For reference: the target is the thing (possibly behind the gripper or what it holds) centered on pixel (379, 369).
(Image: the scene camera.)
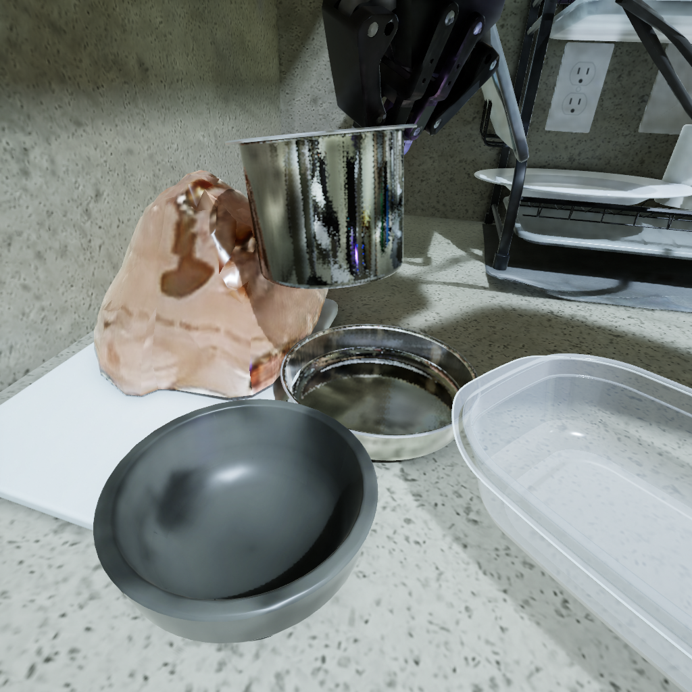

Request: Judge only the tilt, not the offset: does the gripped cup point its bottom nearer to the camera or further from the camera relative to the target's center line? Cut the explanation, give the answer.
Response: Nearer
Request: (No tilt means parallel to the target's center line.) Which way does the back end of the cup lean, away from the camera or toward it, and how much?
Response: Away from the camera, 4.7 degrees.
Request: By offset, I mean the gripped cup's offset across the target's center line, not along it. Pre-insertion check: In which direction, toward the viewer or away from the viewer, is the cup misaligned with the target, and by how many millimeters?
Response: Away from the viewer, 4.3 mm
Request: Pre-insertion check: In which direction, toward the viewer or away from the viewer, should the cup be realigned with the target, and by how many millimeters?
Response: Toward the viewer, 4.3 mm
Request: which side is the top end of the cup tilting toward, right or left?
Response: left
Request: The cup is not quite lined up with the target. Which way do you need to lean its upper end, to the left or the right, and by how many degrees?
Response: To the right, 6.3°
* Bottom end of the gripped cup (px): (332, 268)
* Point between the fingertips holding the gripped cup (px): (361, 187)
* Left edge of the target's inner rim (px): (285, 363)
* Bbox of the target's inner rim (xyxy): [285, 325, 475, 433]
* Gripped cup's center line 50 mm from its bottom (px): (325, 182)
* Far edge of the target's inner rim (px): (378, 325)
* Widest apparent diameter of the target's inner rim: 191 px
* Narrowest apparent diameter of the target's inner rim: 106 px
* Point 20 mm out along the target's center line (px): (382, 344)
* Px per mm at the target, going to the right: 1.5
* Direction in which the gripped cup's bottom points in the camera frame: [0.06, 0.90, 0.43]
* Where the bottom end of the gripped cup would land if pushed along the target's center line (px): (330, 363)
